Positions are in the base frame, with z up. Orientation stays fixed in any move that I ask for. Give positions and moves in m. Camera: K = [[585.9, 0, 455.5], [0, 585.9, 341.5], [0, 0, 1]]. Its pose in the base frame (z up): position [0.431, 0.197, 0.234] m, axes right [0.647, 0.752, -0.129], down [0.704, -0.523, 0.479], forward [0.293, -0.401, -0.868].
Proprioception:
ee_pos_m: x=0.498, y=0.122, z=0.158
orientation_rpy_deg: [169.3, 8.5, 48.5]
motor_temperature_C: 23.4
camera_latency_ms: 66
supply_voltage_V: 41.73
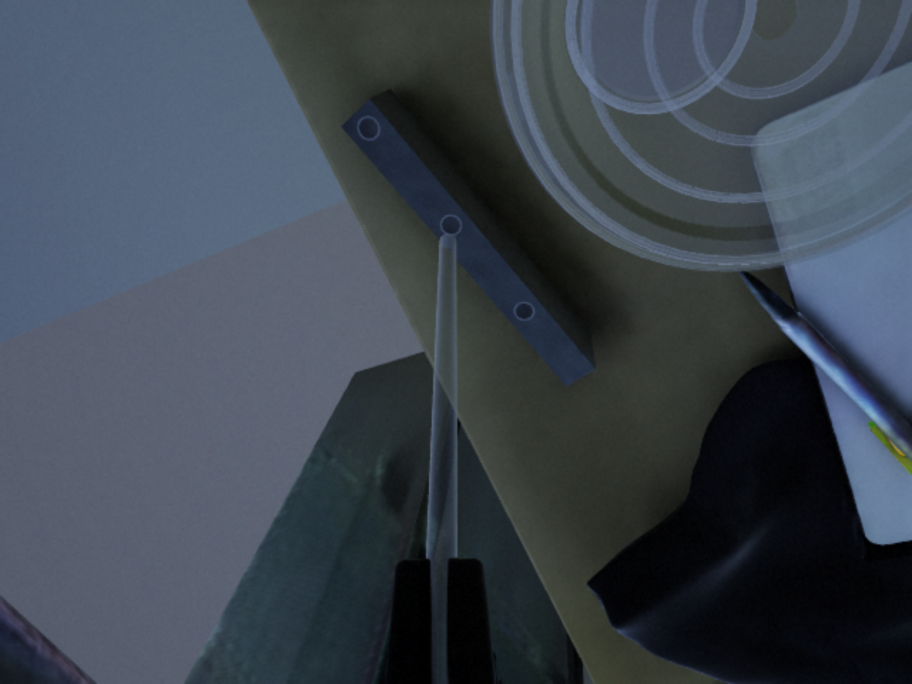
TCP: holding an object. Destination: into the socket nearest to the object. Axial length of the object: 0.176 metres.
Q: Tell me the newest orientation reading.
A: [169.3, 8.5, 48.5]
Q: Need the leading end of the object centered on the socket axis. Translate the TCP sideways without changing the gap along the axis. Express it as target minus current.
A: x=-0.003, y=0.003, z=0.000
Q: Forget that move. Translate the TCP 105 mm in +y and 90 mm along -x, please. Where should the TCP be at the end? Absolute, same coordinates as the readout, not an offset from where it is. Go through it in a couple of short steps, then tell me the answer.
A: Now at x=0.498, y=0.122, z=0.158
Move by x=-0.090, y=0.105, z=0.000
x: 0.498 - 0.090 = 0.408
y: 0.122 + 0.105 = 0.227
z: 0.158 + 0.000 = 0.158
Answer: x=0.408, y=0.227, z=0.158
